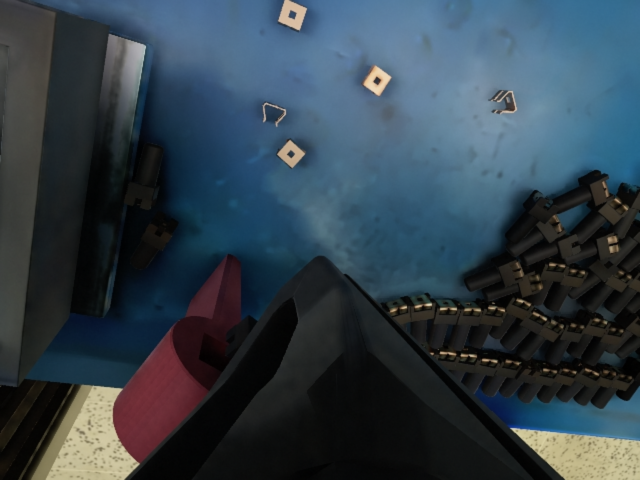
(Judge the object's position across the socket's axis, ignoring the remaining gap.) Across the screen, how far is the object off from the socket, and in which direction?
3 mm to the right

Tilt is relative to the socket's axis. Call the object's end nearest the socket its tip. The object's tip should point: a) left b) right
b

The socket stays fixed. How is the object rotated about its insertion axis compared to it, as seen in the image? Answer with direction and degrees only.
counterclockwise 6 degrees

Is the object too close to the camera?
Yes.

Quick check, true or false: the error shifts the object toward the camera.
True

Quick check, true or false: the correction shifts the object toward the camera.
False
